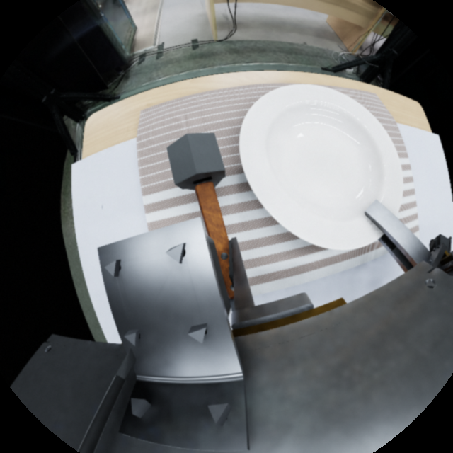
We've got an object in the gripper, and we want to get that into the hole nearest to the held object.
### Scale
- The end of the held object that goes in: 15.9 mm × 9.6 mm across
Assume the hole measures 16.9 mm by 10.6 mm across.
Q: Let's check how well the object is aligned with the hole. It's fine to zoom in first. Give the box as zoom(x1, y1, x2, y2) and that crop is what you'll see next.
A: zoom(150, 150, 250, 250)
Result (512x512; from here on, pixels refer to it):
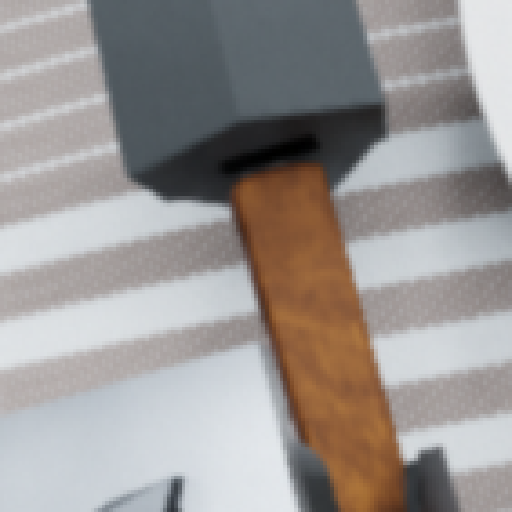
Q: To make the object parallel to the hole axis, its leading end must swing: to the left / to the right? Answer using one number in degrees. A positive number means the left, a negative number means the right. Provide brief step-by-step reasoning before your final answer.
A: Leading end at (271, 174)
50 mm back along its center line: (357, 475)
If it were straight, that would be at (353, 475)
The difference has a component of 3.8 px to the right
At about 6.31 px/mm, that's 3.8 / 6.31 = 0.6 mm
Its tail end leans asin(0.6 / 50) = 1° that way, so its leading end points to the left
So: -1
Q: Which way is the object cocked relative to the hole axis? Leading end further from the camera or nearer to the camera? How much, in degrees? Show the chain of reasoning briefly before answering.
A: If it were straight, the object would be seen about 77° from end-on
It's seen about 76° from end-on
Its tail end leans 77 - 76 = 1° nearer to the camera, so its leading end points further from the camera
So: 1 deg further
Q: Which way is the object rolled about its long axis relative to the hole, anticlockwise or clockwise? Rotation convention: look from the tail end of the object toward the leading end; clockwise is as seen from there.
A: Clockwise
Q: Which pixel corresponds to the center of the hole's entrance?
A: (266, 156)
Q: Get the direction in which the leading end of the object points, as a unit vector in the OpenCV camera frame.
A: [-0.28, -0.96, -0.01]
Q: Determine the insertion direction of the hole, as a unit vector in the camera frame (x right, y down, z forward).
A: [-0.26, -0.96, -0.03]
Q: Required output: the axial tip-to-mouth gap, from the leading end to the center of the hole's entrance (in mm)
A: 2.7
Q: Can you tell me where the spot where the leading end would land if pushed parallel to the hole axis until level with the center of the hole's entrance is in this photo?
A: (267, 159)
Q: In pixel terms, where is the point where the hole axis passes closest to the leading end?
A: (270, 171)
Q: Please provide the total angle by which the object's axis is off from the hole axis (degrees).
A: 2
